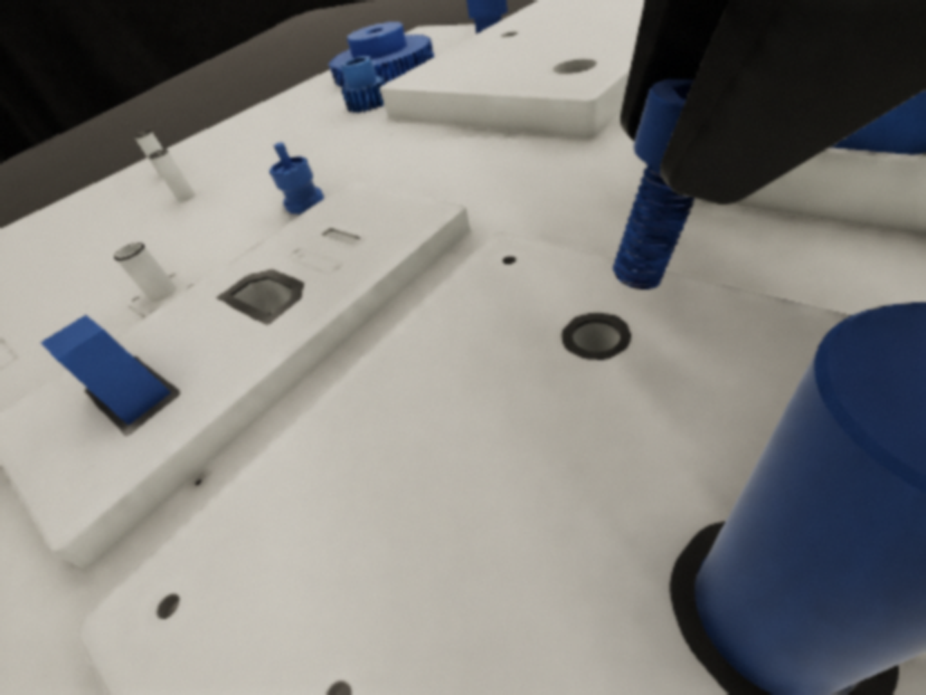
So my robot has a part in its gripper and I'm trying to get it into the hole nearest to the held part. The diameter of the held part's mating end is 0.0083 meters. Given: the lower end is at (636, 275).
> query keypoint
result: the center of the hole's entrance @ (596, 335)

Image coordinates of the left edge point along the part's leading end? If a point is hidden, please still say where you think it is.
(611, 270)

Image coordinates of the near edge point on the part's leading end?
(636, 289)

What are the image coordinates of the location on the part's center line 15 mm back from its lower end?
(666, 193)

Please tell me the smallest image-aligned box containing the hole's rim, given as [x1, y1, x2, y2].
[572, 319, 620, 352]

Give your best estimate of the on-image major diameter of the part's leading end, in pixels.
51 px

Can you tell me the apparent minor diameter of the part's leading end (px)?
28 px

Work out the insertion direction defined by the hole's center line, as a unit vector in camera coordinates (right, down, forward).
[0.18, 0.69, 0.70]

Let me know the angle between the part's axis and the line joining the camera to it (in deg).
57°

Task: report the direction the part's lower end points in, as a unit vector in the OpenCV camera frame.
[-0.04, 0.70, 0.71]

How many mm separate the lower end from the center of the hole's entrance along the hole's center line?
13 mm

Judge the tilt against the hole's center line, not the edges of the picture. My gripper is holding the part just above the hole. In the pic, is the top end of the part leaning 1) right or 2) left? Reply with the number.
1

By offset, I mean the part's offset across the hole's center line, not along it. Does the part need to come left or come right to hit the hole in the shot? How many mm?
Left, 6 mm

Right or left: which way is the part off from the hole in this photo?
It's off to the right.

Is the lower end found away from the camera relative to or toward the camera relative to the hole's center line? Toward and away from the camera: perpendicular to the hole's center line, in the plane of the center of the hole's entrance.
Away

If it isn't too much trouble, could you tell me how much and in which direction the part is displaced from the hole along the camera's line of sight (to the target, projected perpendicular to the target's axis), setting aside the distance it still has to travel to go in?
2 mm away from the camera
